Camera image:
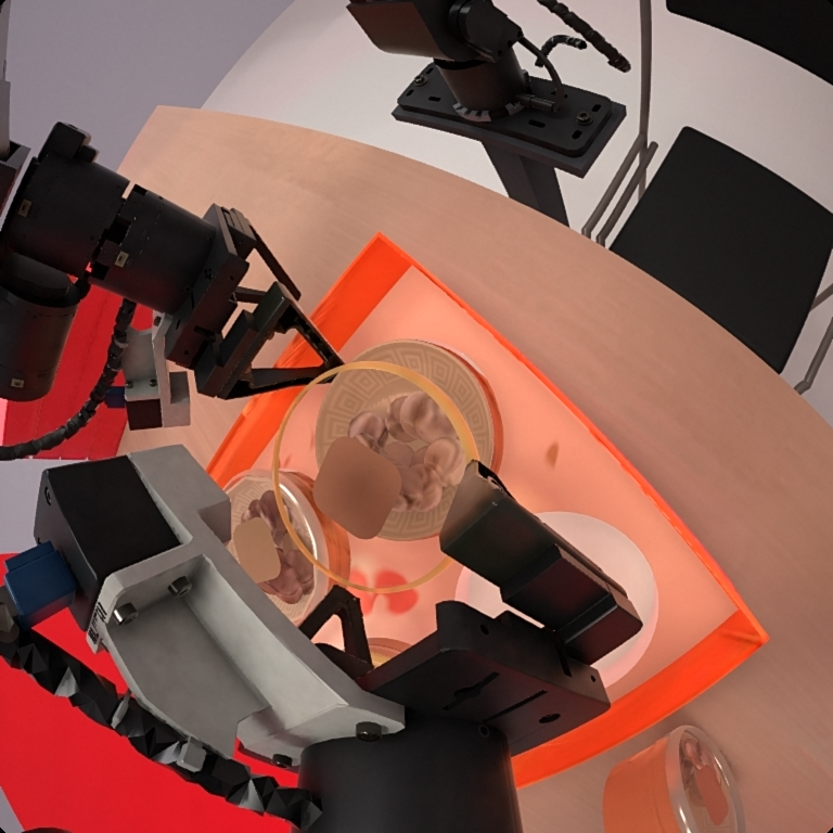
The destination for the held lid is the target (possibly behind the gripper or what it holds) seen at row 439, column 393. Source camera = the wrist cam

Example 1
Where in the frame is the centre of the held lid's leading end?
(372,478)
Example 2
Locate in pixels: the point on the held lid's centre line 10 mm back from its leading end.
(362,480)
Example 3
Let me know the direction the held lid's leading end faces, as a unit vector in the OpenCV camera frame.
[0.38, 0.01, 0.93]
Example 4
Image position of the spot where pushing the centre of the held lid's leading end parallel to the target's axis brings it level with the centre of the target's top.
(388,476)
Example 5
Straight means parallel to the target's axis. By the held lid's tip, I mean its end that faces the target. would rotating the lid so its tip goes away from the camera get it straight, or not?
no
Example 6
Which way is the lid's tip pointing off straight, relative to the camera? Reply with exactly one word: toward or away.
away
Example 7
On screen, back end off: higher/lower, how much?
Lower, 4°
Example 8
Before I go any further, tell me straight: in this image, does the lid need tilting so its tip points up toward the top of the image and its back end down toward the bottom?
No
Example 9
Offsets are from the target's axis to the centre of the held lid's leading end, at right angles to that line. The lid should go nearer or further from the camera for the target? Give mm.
Nearer, 3.4 mm.
